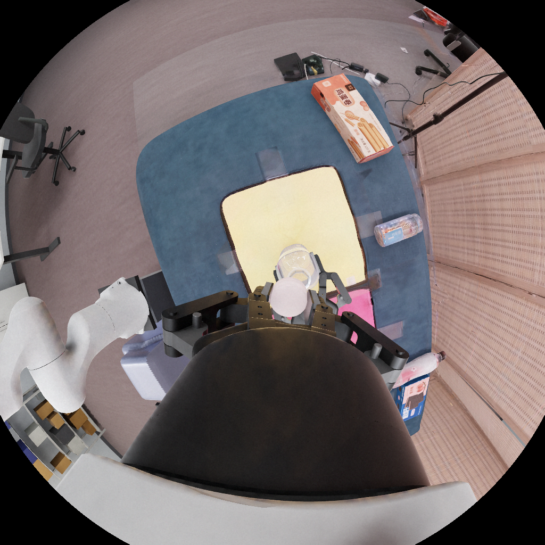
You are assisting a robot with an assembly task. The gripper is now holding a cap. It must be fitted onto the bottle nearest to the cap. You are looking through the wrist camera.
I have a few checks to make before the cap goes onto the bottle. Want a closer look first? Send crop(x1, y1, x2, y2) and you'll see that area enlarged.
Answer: crop(240, 210, 340, 310)
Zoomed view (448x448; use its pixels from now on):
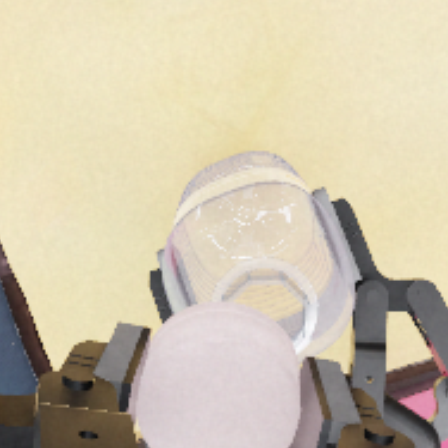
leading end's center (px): (221, 372)
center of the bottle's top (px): (266, 324)
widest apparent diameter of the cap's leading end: 155 px
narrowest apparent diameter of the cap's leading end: 137 px
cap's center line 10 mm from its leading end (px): (219, 396)
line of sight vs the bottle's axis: 15 degrees
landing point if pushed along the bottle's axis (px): (221, 295)
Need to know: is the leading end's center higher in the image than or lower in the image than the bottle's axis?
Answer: higher
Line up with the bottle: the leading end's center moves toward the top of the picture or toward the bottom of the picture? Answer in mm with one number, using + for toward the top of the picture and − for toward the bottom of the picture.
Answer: -8.1
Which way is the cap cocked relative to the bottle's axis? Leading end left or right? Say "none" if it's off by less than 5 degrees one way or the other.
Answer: none
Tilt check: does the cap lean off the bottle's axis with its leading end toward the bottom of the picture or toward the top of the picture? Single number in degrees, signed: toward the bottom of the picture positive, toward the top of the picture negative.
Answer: -10
